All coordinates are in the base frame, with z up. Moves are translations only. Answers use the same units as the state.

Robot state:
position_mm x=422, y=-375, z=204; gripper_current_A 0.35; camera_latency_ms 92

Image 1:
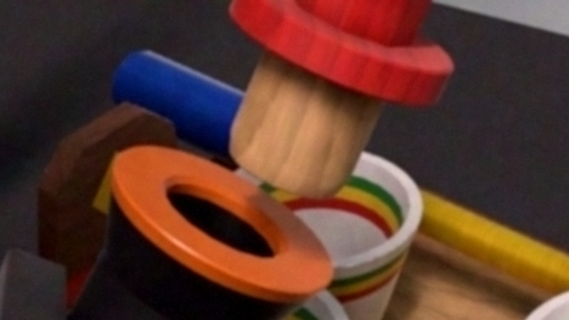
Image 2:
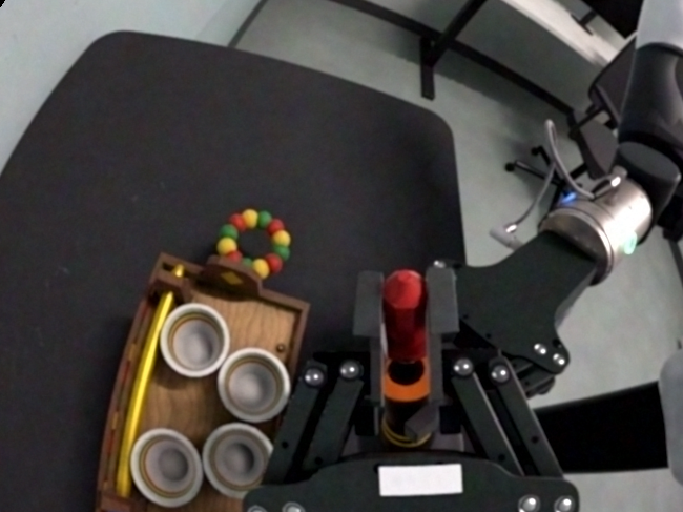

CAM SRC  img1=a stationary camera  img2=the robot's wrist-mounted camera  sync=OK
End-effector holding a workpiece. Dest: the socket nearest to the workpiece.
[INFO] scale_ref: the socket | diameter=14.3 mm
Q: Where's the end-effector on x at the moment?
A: 422
